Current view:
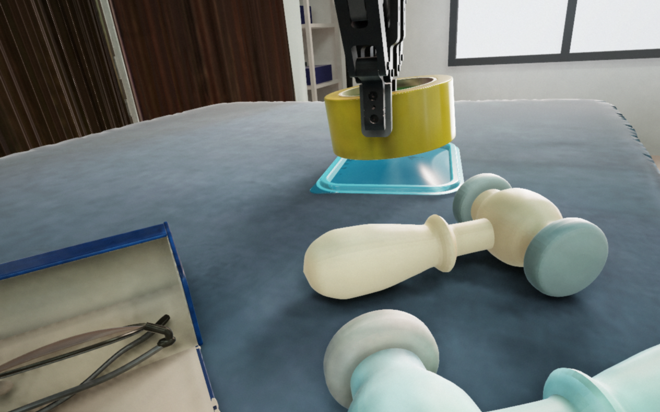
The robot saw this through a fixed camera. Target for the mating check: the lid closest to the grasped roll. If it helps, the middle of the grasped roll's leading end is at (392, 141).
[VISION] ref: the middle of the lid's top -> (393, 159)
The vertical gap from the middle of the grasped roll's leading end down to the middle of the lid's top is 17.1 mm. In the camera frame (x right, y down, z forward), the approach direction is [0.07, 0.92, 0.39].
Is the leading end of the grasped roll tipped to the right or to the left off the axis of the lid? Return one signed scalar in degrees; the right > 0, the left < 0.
5
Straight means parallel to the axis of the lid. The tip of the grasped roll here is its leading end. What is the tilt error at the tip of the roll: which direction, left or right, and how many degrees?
Right, 5°
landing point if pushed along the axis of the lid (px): (393, 160)
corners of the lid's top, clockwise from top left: (349, 141), (455, 140), (461, 188), (313, 185)
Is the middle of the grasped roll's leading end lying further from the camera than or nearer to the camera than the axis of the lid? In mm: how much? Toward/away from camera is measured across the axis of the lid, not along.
Unclear from this view: probably between 6.0 mm nearer and 7.0 mm further. A closer look or another angle would help.
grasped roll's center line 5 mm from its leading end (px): (392, 136)
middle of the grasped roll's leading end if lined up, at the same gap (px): (393, 141)
